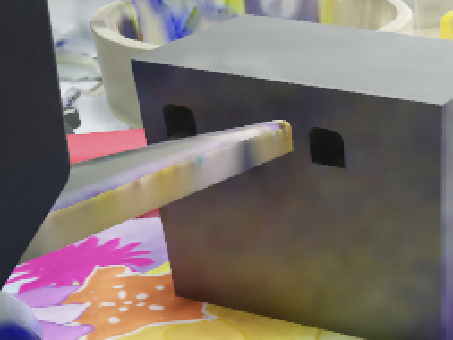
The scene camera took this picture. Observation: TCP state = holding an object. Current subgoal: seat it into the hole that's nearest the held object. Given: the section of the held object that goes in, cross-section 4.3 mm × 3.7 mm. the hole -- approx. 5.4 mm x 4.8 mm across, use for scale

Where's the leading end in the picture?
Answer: (286, 133)
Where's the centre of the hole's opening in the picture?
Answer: (326, 147)
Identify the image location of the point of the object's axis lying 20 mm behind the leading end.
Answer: (206, 159)
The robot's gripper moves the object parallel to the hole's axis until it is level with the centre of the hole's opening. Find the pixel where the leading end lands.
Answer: (328, 110)
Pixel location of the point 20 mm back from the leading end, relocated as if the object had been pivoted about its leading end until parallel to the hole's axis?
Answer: (193, 185)
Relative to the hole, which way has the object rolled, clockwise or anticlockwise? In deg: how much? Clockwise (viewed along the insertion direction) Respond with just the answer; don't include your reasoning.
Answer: 2.2° anticlockwise
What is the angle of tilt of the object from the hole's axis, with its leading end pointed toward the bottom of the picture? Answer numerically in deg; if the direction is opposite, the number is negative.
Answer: +4.6
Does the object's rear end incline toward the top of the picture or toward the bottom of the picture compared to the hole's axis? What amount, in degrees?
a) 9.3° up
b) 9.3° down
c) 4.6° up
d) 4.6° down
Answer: c
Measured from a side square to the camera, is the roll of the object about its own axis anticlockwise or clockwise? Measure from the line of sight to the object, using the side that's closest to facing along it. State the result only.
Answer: clockwise
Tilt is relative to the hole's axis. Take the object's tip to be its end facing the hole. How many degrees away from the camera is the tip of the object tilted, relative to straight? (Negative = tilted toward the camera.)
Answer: 9.7°
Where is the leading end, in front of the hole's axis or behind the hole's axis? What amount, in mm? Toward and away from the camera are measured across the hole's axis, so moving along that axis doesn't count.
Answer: 3.1 mm in front
